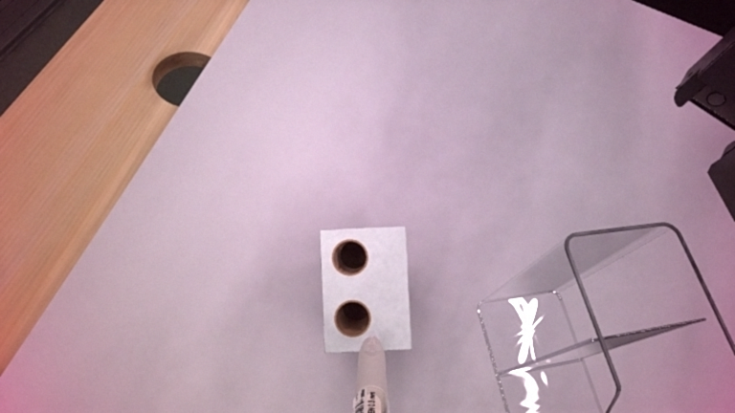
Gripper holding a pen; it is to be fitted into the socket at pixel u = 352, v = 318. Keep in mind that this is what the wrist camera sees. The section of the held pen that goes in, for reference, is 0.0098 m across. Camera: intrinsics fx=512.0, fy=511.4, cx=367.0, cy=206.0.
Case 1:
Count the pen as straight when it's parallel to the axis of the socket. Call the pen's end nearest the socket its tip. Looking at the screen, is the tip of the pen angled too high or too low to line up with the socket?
Too high
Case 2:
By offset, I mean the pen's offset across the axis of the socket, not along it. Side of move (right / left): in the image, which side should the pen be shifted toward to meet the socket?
Left
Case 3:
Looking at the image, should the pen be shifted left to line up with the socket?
Yes
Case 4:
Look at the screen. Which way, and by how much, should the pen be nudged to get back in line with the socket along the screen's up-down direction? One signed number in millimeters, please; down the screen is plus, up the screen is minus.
-5.7 mm
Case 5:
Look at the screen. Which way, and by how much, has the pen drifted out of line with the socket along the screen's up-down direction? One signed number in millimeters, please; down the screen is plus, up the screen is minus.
+5.7 mm
